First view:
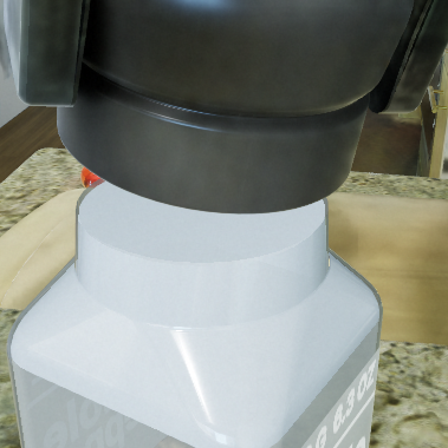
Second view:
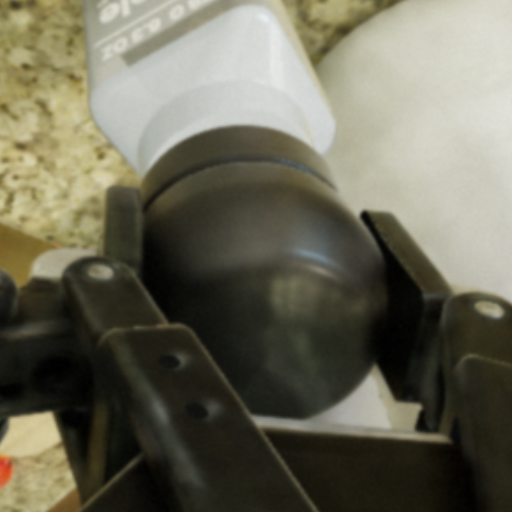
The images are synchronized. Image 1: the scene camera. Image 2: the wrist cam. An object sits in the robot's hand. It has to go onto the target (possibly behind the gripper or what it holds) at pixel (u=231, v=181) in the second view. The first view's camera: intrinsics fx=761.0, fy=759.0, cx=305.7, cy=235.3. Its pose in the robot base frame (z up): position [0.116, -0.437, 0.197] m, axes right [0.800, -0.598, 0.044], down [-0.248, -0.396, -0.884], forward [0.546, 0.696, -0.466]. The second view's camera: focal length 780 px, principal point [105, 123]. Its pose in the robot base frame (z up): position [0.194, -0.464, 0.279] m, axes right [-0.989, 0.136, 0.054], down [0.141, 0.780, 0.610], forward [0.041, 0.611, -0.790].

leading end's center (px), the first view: [208, 138]
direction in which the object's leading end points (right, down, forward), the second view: [0.04, -0.49, 0.87]
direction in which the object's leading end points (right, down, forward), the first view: [-0.19, 0.83, 0.53]

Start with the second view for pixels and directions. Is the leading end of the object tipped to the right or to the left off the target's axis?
right

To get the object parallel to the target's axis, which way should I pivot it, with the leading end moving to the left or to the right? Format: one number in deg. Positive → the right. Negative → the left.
-3
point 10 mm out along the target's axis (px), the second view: [239, 210]
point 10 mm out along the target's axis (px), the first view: [204, 145]

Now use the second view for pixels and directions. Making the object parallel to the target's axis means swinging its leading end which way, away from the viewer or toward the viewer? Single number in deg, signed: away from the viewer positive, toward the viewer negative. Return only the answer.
-9

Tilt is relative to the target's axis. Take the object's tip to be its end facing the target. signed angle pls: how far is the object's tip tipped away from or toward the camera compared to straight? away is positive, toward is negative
+9°
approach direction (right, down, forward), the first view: [-0.04, 0.88, 0.47]
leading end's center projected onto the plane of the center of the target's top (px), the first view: [209, 199]
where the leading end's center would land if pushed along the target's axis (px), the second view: [227, 181]
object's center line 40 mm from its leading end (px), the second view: [259, 342]
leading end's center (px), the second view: [236, 213]
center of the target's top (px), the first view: [205, 200]
